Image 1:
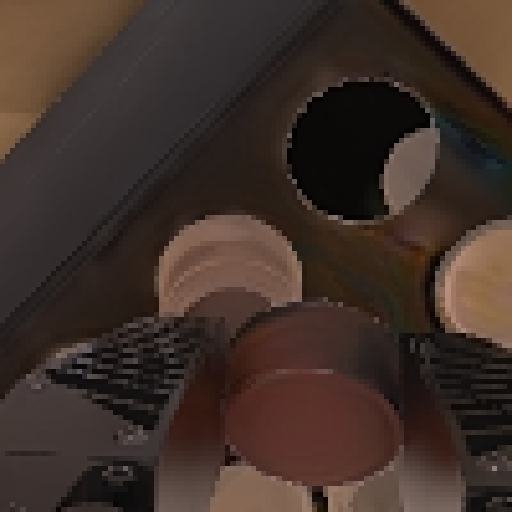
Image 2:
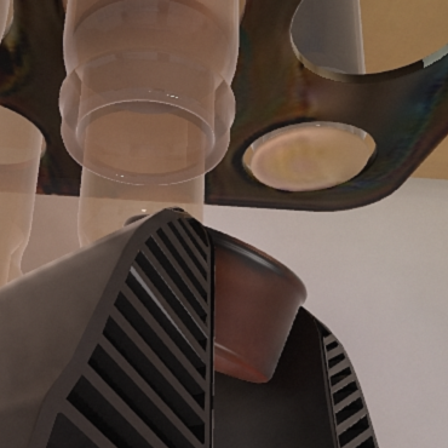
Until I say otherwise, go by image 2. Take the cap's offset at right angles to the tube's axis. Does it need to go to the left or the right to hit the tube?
left
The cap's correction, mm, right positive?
-11.5 mm
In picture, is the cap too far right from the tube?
Yes
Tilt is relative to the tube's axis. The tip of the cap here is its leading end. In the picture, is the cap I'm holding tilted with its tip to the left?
No
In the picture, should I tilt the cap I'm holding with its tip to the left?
Yes
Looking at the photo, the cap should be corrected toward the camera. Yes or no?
Yes
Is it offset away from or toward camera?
Away
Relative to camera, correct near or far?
Near
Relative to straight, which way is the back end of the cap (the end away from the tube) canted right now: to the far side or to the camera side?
Far side
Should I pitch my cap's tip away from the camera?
Yes.
